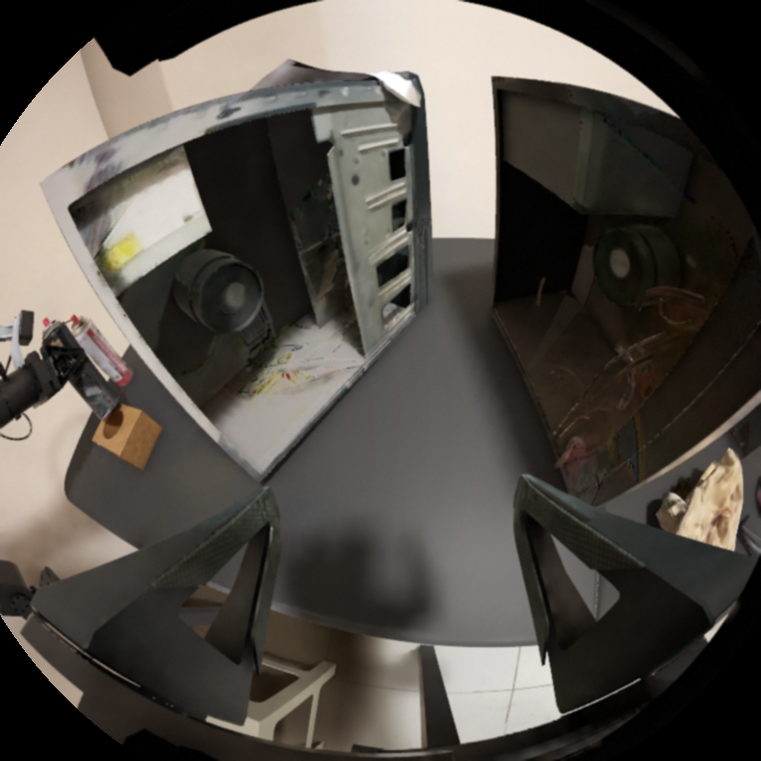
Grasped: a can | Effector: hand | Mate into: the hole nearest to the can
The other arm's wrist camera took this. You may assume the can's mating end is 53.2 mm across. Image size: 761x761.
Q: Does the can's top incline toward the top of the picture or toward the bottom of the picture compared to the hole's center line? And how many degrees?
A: 9° up
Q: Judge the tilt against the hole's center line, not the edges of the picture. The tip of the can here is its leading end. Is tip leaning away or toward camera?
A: toward
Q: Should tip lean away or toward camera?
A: away
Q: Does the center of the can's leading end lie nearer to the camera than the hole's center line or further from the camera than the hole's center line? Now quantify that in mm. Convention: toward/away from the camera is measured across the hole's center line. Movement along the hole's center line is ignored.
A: Can't tell exactly from this view: probably between 15.0 mm further and 29.0 mm further. A closer look or another angle would help.
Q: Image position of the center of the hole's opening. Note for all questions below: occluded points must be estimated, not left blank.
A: [113, 424]
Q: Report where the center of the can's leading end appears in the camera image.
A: [110, 408]
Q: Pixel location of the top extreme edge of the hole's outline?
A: [121, 410]
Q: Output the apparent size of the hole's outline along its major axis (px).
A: 32
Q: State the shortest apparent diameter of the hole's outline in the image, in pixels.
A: 16
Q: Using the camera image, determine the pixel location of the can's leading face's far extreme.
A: [107, 406]
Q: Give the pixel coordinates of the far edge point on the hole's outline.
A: [107, 419]
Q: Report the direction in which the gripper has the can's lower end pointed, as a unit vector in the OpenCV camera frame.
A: [0.31, 0.73, 0.61]
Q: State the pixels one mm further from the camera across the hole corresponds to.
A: 0.3
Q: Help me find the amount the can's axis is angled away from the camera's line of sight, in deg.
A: 78
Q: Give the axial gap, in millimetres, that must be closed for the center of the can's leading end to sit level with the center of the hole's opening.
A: 10.2 mm
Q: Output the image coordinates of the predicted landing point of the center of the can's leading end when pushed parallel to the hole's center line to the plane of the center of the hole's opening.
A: [113, 411]
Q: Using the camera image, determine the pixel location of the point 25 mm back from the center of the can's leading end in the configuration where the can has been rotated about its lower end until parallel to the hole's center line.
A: [100, 399]
